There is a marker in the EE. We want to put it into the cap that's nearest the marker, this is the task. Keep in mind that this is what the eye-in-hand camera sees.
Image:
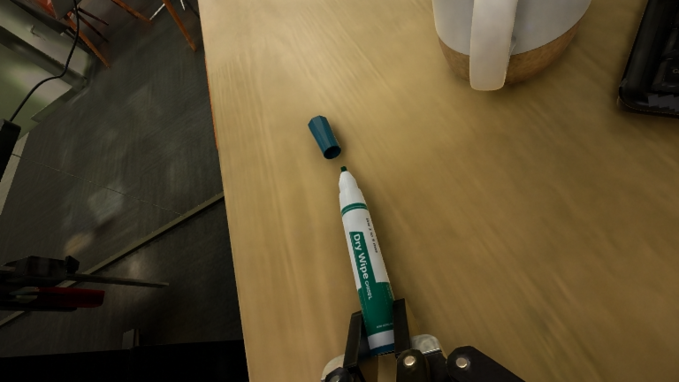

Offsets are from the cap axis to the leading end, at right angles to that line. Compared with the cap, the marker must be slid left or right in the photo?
Left

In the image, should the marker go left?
Yes

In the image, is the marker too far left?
No

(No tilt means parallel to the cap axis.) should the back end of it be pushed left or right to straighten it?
right

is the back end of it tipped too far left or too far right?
left

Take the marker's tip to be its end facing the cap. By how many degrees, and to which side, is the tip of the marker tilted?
10° to the right

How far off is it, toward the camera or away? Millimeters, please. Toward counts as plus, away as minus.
+2.3 mm

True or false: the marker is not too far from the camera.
True
